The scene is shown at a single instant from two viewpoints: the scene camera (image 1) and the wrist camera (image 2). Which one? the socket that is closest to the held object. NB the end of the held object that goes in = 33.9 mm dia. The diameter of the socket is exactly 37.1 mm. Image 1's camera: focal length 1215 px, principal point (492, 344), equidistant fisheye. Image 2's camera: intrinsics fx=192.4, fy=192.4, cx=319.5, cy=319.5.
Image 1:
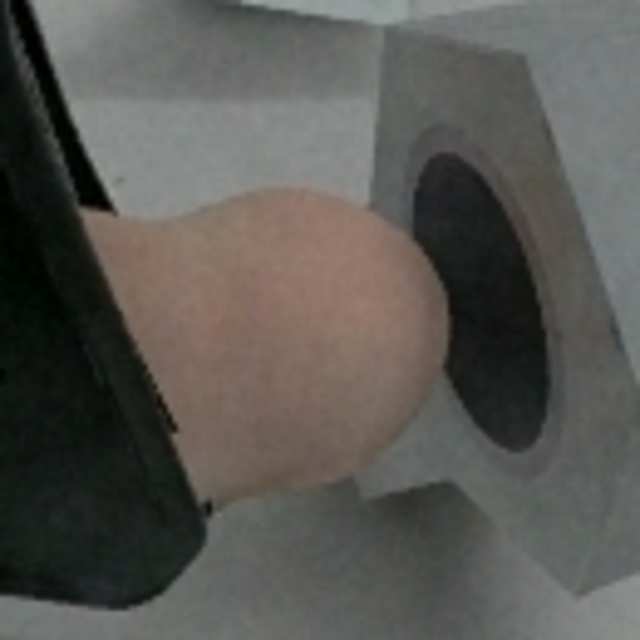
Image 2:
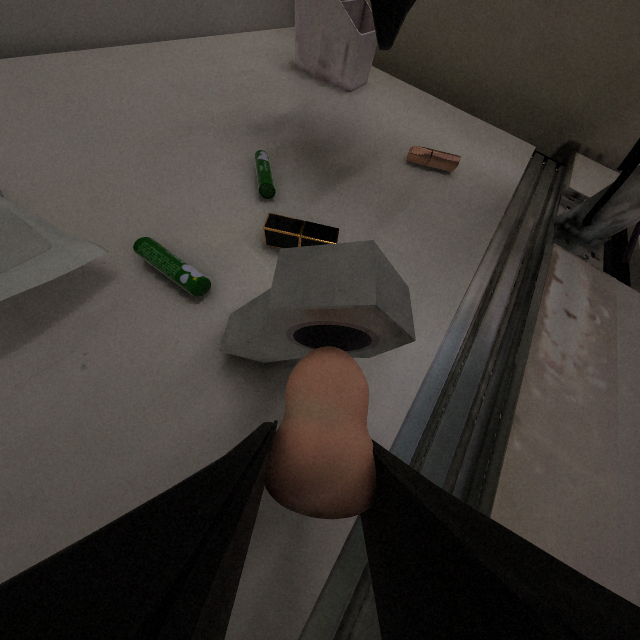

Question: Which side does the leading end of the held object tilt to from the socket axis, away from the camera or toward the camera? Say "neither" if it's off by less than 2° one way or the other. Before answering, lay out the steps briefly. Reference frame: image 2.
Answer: If it were straight, the held object would be seen about 73° from end-on
It's seen about 73° from end-on
Its back end leans 73 - 73 = 0°
Answer: neither
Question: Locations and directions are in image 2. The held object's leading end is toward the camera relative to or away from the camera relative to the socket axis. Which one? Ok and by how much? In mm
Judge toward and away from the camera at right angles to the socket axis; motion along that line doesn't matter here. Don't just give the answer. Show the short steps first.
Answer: Image 2: leading end at (330, 346), socket at (331, 340)
Image 1: leading end at (443, 297), socket at (474, 304)
Let g be the gap along the axis, d the offset away from image 2's camera, and s the offset to the right in image 2
s ≈ -0.4 mm
In image 2 it looks 3.0 mm out along the axis: 0.95 g + 0.32 d = 3.0
In image 1 it looks -1.8 mm across the axis (down is positive): 0.85 d + 0.53 s = -1.8
Solving: g = 3.8 mm, d = -1.9 mm
Answer: 1.9 mm toward
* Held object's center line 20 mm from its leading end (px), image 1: (282, 339)
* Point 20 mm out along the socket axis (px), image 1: (317, 348)
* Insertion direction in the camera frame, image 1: [0.89, -0.26, 0.37]
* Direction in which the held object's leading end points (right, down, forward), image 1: [0.90, -0.25, 0.37]
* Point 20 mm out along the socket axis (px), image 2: (329, 383)
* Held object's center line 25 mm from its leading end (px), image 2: (326, 405)
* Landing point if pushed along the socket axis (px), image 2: (330, 339)
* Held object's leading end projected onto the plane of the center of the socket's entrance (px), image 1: (471, 289)
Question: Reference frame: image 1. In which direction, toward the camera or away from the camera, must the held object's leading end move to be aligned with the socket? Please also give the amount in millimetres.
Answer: 0.6 mm away
